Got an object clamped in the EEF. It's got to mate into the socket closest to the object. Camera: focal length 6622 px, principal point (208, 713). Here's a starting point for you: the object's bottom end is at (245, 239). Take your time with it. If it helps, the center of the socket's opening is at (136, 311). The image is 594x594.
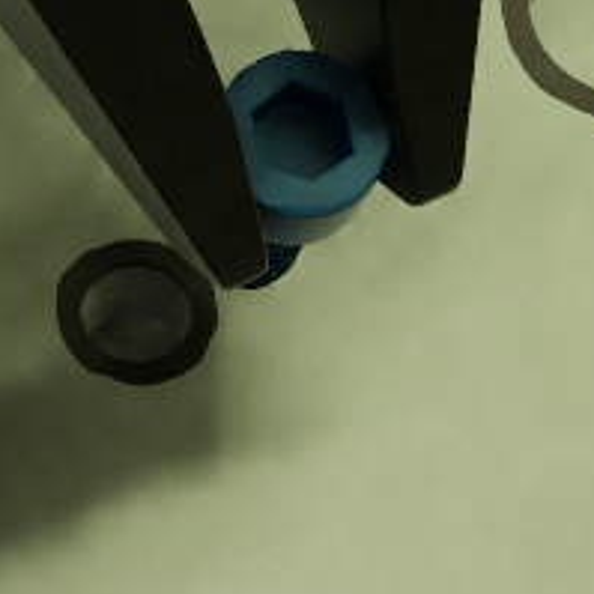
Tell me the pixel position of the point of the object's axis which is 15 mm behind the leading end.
(274, 184)
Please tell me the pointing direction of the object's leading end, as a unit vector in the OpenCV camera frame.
[-0.14, 0.21, 0.97]
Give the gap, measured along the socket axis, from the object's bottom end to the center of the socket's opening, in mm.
12
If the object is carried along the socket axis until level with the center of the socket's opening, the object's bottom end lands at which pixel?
(238, 308)
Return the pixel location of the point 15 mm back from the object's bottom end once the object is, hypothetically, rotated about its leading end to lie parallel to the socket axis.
(253, 151)
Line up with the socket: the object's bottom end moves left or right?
left
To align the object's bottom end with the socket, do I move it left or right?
left
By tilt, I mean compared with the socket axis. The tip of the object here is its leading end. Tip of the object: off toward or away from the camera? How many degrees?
Away, 9°
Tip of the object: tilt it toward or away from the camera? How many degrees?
Toward, 9°
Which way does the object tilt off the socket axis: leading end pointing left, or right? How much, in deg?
7° left
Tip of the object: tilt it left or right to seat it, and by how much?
Right by 7°
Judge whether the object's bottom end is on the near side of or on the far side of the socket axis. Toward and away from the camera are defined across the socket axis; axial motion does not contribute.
far side
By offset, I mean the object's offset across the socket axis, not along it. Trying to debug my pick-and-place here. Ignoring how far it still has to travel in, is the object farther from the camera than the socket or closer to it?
Farther
